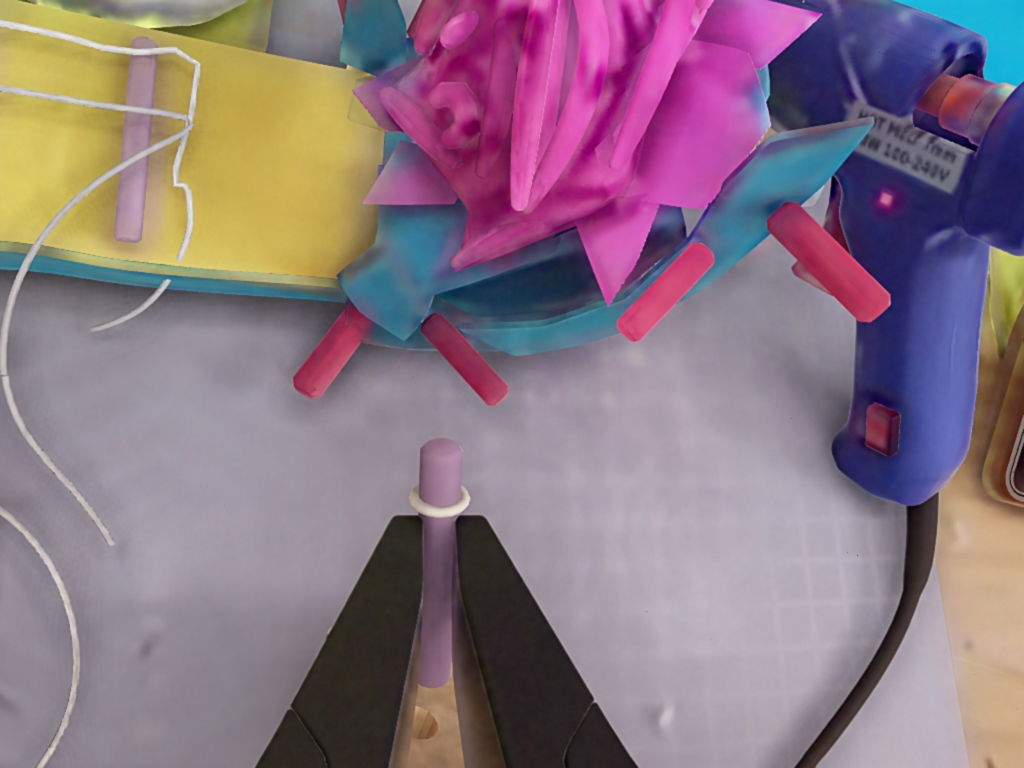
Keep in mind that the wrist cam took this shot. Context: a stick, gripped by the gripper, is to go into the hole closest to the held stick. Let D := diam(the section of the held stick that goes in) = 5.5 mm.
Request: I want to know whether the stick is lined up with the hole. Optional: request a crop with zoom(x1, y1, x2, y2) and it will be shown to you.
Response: zoom(280, 428, 620, 768)
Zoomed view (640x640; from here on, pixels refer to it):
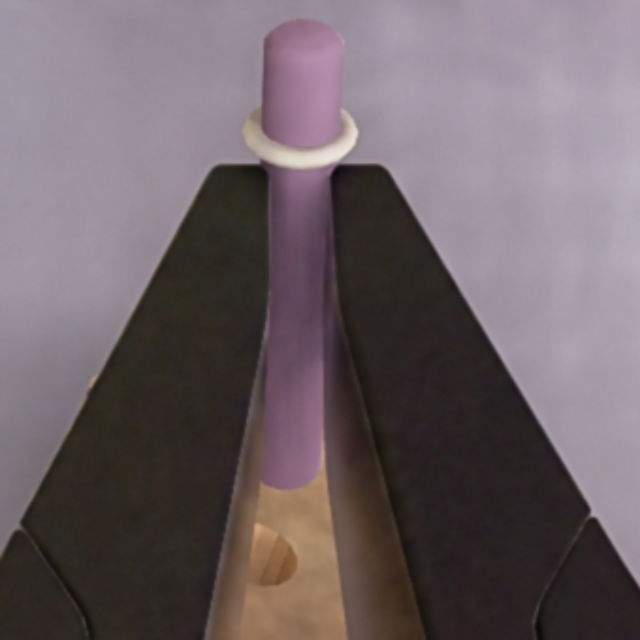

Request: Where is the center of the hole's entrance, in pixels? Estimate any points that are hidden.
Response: (254, 553)

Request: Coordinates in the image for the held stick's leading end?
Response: (286, 471)

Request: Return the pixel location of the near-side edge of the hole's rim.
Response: (243, 581)

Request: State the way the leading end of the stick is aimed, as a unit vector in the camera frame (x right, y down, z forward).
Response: [-0.07, 0.89, 0.44]

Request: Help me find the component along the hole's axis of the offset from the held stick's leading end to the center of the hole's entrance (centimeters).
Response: 0.84 cm

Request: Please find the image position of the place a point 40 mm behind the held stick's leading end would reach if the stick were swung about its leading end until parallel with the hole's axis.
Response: (462, 24)

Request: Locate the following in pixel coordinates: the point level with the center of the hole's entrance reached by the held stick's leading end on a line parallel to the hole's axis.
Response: (253, 554)

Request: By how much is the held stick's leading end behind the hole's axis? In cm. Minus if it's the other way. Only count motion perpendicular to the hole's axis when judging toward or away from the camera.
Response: -0.03

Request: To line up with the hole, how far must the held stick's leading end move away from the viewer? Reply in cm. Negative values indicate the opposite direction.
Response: 0.03

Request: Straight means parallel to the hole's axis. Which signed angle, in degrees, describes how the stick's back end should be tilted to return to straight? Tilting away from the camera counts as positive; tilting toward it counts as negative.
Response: +11.7°

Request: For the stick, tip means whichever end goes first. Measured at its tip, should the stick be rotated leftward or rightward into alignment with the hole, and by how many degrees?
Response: Leftward, 14.1°
